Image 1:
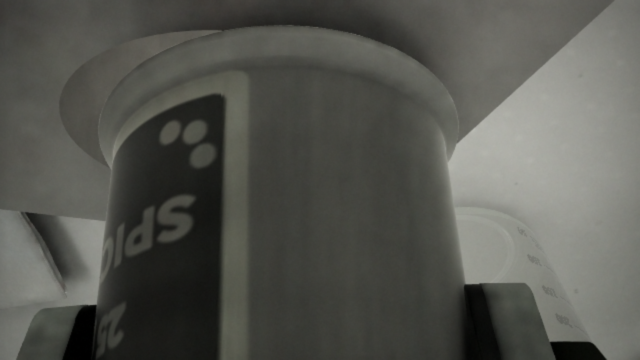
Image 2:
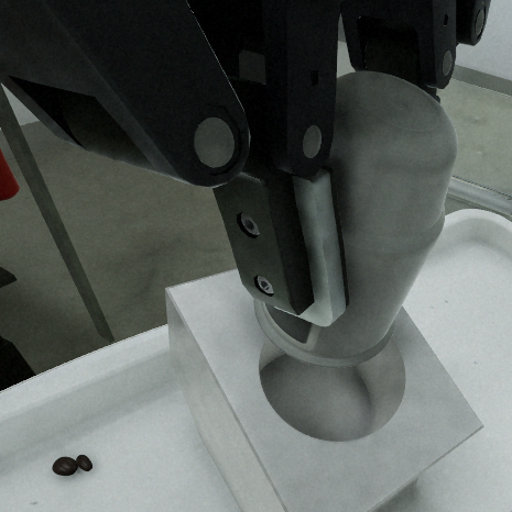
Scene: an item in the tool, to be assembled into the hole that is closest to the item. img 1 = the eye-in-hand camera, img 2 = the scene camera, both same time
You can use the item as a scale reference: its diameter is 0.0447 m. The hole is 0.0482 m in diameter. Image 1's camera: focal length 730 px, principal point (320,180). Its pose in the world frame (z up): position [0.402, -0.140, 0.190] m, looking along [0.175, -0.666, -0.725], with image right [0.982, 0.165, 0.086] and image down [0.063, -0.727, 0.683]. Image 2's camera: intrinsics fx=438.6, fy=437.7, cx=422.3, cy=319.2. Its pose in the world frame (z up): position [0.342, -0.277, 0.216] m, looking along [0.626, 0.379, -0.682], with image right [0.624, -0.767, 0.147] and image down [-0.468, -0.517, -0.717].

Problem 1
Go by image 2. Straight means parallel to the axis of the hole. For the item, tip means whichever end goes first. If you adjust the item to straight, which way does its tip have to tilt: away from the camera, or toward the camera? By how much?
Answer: Away from the camera, 2 degrees
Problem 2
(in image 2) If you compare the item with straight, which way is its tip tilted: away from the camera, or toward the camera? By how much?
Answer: Toward the camera, 2 degrees
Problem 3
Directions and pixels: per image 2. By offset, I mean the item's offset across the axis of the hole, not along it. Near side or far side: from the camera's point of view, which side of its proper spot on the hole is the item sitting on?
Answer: Far side
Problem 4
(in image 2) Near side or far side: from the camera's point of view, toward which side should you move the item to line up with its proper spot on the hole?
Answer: Near side
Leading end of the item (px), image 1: (280,134)
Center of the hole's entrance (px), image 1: (226,129)
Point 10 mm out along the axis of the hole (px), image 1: (224,188)
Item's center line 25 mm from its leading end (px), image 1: (284,321)
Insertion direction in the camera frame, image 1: [-0.02, -0.90, 0.44]
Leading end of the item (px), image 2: (327,309)
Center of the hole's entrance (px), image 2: (337,367)
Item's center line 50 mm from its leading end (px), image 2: (369,189)
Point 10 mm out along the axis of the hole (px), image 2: (345,354)
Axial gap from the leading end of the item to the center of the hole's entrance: 9.3 mm
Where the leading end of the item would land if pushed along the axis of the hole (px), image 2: (320,322)
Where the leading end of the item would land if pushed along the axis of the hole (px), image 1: (281,74)
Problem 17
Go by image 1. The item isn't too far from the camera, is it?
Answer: No, it isn't.
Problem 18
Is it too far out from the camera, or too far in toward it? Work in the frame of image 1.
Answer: Too far in toward the camera, 15.2 mm.
